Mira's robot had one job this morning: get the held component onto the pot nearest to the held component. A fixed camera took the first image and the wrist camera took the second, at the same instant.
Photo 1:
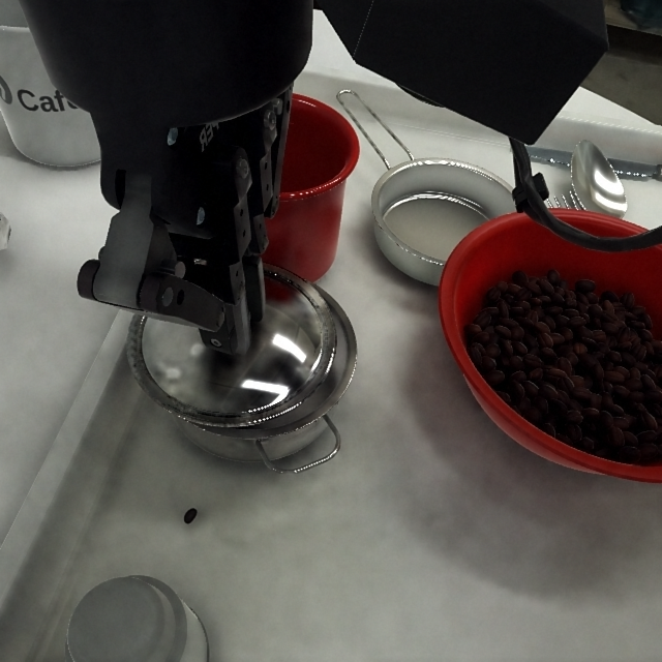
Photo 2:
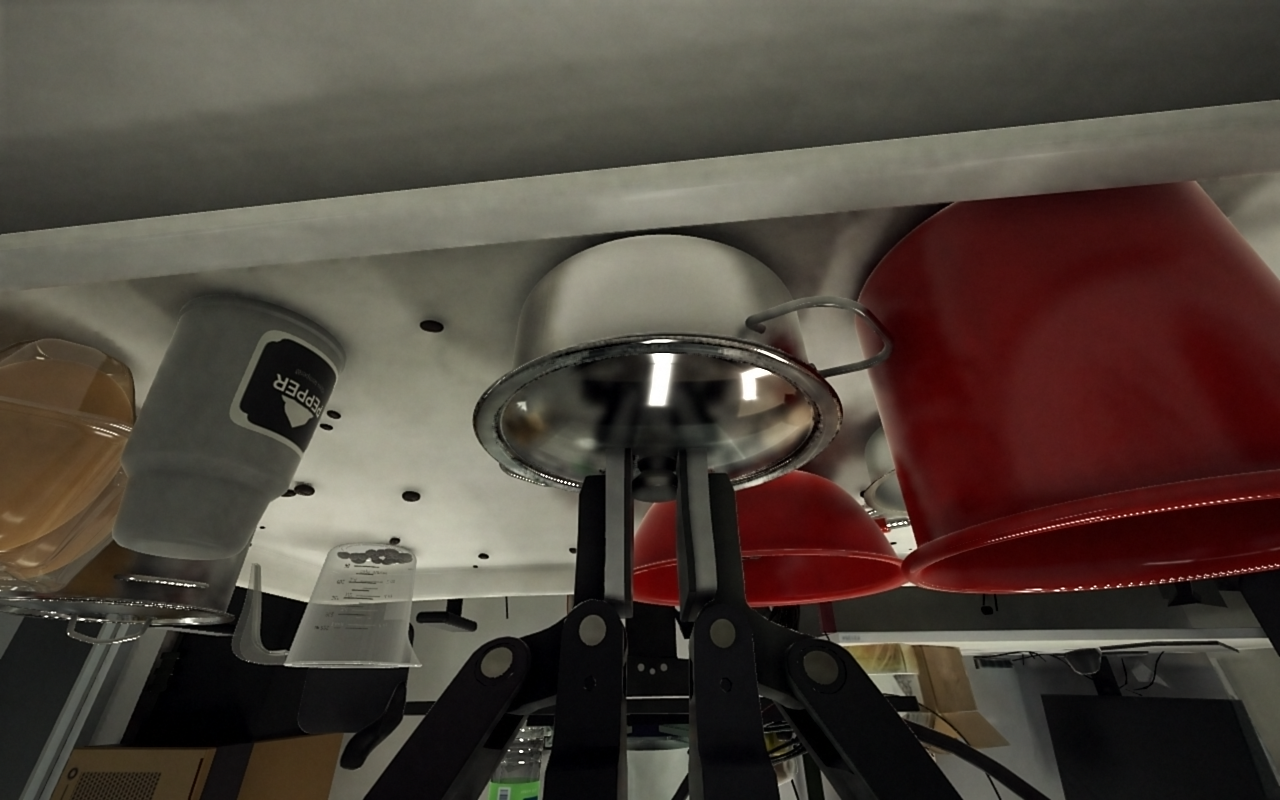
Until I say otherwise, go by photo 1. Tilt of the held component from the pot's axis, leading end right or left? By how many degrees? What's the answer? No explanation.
0°
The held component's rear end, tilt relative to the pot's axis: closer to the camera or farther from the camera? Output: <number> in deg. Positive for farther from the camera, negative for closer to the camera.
0
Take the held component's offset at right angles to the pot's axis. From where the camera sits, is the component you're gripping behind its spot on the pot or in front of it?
Behind
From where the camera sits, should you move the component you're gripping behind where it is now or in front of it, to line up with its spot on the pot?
In front
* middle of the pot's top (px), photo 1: (254, 344)
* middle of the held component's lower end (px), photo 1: (233, 336)
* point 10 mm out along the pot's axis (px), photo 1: (253, 331)
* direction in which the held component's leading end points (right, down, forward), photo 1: [-0.10, 0.60, 0.80]
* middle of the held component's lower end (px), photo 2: (655, 435)
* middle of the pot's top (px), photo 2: (660, 436)
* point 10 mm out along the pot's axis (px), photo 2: (661, 467)
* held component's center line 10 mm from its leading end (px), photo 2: (656, 469)
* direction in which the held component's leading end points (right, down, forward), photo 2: [-0.01, -0.87, 0.49]
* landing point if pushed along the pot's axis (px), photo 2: (655, 421)
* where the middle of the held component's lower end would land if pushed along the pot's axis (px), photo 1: (233, 341)
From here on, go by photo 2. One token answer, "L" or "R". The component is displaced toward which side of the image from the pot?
L
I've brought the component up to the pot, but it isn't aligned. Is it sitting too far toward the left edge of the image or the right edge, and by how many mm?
The left edge, 1 mm
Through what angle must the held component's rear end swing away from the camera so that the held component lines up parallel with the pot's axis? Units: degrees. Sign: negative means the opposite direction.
-1
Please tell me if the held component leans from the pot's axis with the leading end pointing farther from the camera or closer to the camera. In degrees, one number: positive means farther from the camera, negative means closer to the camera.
-1
